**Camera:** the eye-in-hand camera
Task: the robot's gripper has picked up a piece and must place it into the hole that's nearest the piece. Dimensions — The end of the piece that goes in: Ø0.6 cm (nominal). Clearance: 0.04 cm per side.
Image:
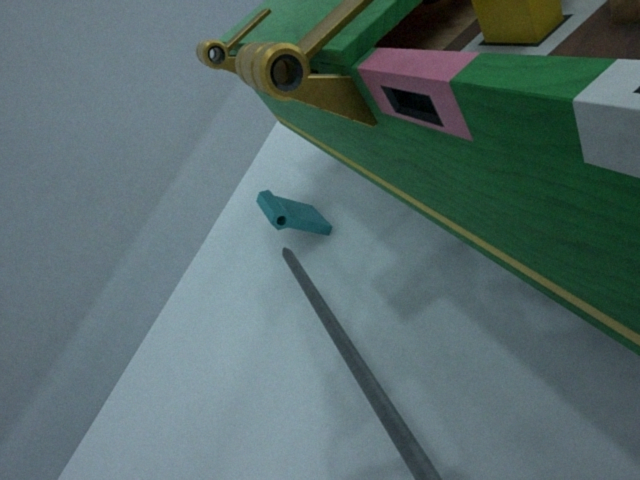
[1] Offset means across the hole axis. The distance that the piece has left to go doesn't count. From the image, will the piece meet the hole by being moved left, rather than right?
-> No
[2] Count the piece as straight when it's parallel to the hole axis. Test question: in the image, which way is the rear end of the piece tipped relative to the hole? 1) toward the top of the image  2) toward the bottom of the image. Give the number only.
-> 1
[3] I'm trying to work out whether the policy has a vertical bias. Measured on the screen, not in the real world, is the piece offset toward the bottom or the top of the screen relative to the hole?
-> Bottom
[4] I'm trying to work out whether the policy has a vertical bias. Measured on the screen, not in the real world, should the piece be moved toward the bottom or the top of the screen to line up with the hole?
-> Top
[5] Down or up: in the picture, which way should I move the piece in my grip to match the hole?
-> up
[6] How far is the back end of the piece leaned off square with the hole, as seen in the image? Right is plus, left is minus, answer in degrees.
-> -2.1°
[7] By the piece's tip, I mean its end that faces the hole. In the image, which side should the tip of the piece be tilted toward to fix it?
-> Left
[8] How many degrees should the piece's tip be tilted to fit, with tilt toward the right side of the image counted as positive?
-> -2.1°
